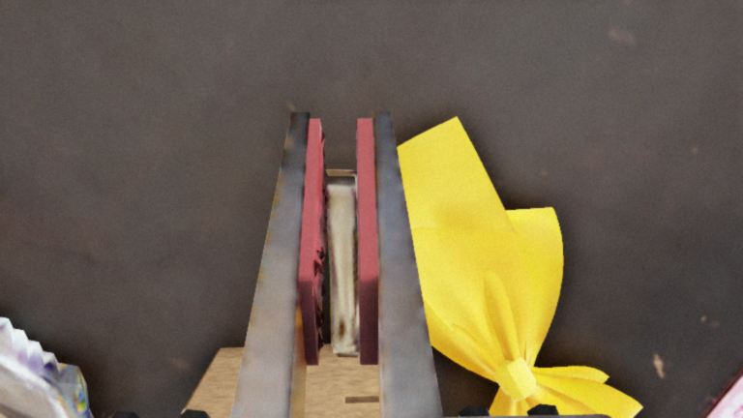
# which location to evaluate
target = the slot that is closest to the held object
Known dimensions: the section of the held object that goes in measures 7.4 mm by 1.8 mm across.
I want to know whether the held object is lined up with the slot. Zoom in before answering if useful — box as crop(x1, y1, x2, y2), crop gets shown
crop(250, 208, 460, 418)
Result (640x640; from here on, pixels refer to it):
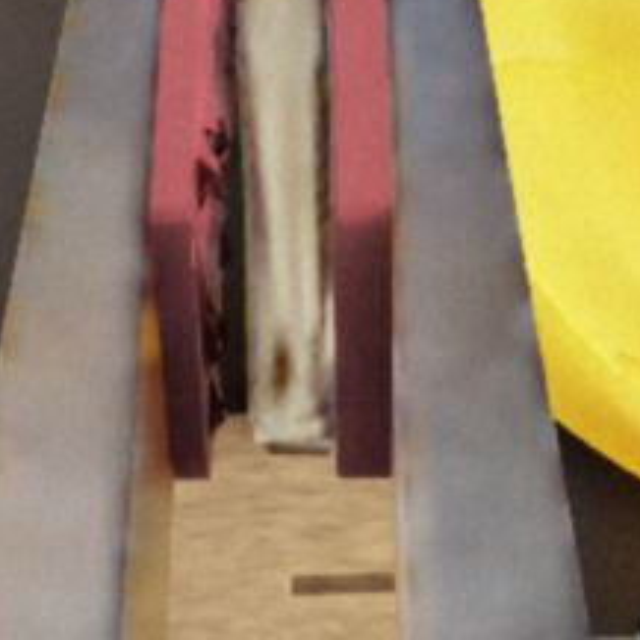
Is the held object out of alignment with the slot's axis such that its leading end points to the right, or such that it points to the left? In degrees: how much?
left, 0.6 degrees
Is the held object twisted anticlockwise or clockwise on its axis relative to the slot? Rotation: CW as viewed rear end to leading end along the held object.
clockwise
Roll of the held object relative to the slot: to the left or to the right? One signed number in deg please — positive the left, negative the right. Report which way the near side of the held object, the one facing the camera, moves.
6.4
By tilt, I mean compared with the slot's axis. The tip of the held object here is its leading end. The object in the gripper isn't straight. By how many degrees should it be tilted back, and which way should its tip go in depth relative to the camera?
18.0°, tip toward the camera
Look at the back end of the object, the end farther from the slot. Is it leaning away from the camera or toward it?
Toward it
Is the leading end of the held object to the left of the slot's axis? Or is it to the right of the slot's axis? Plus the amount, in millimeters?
left, 3.2 mm
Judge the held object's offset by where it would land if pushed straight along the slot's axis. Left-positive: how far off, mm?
3.2 mm
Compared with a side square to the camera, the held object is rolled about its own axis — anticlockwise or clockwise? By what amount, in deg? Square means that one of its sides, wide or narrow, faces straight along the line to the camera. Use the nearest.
clockwise, 8.5 degrees
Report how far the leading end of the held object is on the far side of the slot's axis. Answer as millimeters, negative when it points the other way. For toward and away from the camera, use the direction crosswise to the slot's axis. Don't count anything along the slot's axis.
10.1
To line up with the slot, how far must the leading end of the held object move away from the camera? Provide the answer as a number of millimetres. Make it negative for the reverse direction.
-10.1
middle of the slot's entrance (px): (349, 583)
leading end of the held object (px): (298, 452)
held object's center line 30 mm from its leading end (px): (286, 98)
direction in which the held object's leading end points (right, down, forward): [0.01, 0.89, 0.45]
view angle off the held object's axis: 52.7 degrees
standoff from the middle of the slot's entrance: 6.3 mm
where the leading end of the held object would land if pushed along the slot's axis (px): (302, 532)
